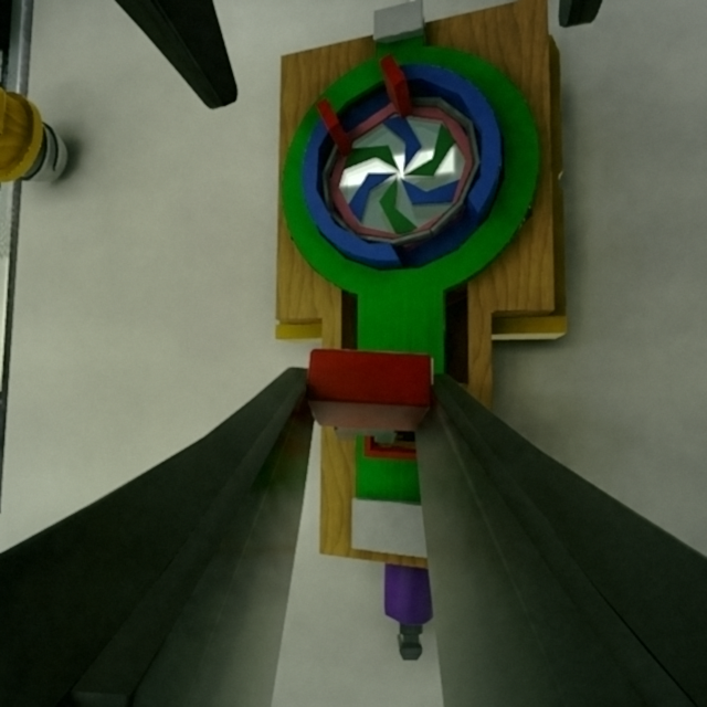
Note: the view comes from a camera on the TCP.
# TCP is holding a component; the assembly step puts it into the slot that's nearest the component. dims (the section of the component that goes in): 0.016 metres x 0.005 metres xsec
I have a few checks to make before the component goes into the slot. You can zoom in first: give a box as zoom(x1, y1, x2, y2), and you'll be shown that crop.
zoom(180, 310, 450, 580)
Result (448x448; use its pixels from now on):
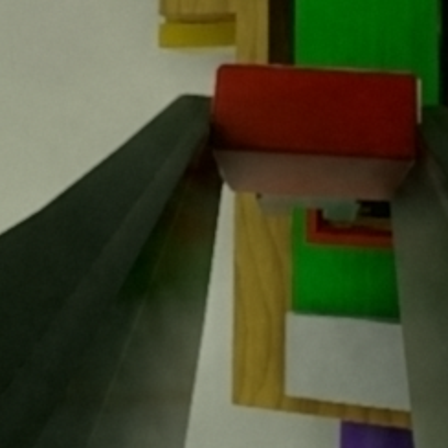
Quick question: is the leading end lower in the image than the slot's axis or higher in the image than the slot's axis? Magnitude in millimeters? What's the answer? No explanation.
2.6 mm higher
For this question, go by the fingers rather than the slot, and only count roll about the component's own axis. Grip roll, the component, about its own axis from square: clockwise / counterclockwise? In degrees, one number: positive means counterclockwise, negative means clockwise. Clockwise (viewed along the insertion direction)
0
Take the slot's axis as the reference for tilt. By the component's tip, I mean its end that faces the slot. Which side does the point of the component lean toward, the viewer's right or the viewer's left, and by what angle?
The viewer's left, 15°
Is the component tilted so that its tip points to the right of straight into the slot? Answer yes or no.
no
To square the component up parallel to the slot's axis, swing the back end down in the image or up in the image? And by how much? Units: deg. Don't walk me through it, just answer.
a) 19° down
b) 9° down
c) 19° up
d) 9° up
a
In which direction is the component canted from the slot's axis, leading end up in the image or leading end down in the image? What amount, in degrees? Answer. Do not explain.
19° down
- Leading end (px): (307, 208)
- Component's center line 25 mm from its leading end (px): (310, 172)
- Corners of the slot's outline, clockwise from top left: (319, 195), (411, 199), (411, 235), (318, 230)
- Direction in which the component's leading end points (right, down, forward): [0.01, 0.38, 0.92]
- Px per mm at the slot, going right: 5.3
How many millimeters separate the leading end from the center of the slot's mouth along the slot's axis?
Can't tell exactly from nearly end-on: roughly 0 to 14 mm. A side view would settle it.
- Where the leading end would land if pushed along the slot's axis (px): (323, 199)
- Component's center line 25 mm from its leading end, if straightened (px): (261, 230)
